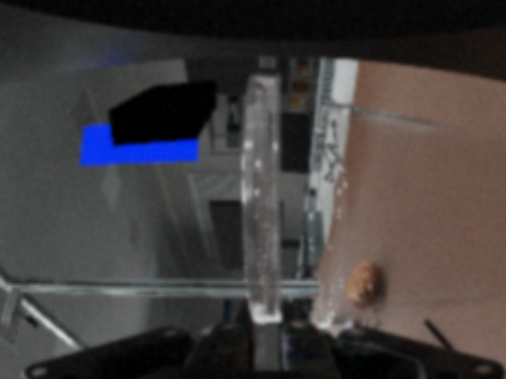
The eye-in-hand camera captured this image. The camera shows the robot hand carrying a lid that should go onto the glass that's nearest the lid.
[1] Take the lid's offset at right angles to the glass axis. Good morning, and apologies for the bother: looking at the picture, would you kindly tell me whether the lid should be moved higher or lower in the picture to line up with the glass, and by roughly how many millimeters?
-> Lower, by 7 mm
